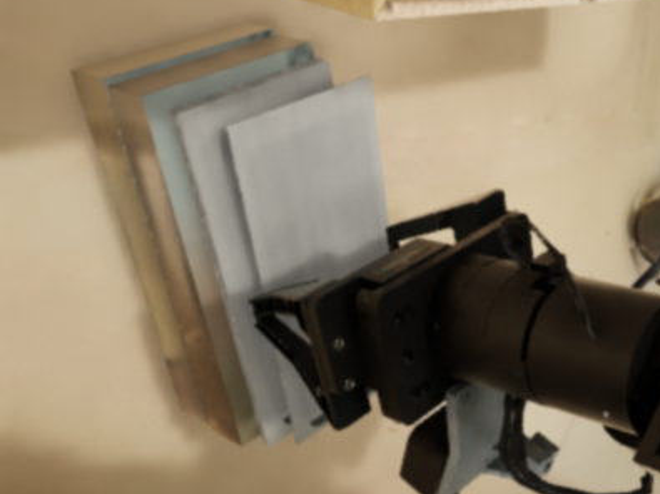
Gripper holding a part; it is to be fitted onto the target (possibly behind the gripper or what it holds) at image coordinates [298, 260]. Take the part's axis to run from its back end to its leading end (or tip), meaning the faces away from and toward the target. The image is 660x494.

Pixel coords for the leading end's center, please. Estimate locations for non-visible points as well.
(330, 270)
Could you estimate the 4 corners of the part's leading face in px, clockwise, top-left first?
(225, 126), (368, 74), (404, 373), (296, 444)
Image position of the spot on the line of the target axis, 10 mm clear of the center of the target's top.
(312, 265)
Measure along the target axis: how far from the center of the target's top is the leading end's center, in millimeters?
4.8 mm
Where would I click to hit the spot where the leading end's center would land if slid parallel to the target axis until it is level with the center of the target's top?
(323, 267)
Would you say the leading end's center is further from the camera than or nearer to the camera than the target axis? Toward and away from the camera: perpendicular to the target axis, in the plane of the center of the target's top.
Further
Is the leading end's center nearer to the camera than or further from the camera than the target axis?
Further
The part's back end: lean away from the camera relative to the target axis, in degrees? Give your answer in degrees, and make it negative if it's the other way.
1
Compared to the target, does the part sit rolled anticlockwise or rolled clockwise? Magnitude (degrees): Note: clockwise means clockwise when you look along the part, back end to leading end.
Clockwise, 1°
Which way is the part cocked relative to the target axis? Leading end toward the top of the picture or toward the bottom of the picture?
Up
